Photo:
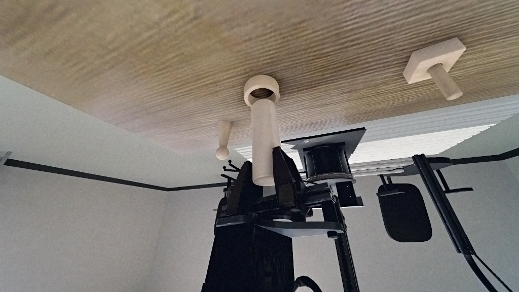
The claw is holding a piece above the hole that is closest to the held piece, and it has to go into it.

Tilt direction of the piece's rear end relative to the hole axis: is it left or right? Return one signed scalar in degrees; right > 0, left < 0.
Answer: 1
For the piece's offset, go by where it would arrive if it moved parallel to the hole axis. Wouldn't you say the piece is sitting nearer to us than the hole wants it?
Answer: No
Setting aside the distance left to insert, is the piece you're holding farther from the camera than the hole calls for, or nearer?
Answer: Farther
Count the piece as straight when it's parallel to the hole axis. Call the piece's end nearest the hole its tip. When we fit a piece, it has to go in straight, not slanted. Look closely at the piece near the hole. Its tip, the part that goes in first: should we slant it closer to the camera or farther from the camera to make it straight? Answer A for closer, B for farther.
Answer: A
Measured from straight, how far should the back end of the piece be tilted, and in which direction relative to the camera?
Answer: 6°, away from the camera
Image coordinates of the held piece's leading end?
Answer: (263, 108)
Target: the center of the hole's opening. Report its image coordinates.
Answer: (261, 98)
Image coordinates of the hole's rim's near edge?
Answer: (261, 88)
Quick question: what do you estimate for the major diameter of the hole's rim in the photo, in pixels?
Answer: 28 px
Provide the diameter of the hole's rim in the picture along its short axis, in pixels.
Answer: 19 px
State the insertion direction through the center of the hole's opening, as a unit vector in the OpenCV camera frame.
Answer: [-0.02, -0.91, 0.42]
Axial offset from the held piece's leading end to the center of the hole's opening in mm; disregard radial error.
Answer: 5.3 mm
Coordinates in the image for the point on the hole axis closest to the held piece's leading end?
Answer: (262, 102)
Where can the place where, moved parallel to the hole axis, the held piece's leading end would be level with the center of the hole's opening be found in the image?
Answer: (263, 104)
